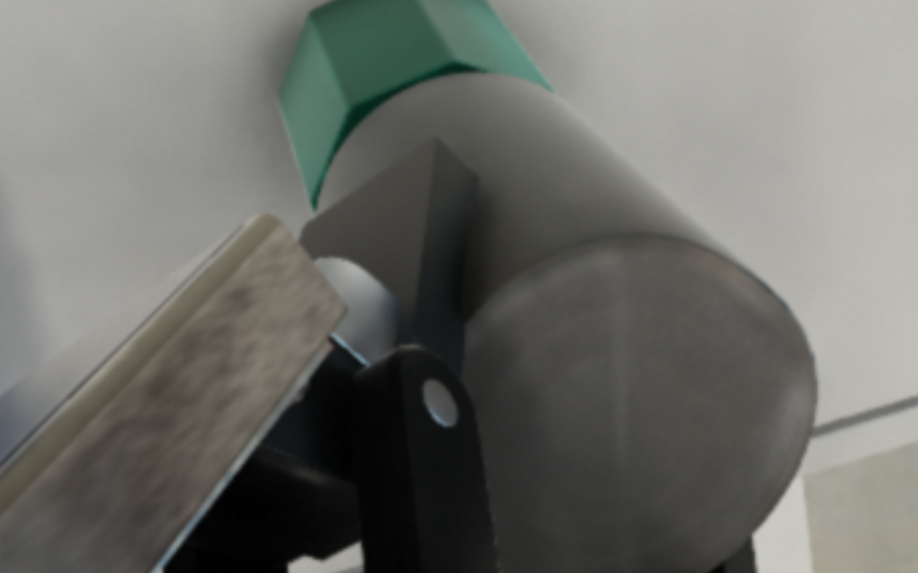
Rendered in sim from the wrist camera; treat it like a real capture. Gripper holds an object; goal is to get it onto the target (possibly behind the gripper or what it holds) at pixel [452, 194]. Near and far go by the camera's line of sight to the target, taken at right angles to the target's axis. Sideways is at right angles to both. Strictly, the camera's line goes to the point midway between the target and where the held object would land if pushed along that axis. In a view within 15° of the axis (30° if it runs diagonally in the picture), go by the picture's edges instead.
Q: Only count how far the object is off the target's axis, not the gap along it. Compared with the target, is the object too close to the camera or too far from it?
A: Too far
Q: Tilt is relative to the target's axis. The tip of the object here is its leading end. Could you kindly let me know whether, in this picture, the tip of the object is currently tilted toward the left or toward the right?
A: The tip is tilted toward the left.
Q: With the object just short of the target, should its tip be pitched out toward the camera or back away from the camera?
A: Out toward the camera
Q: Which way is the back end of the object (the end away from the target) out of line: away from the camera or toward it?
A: Toward it
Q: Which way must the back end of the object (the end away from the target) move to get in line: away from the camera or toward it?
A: Away from the camera
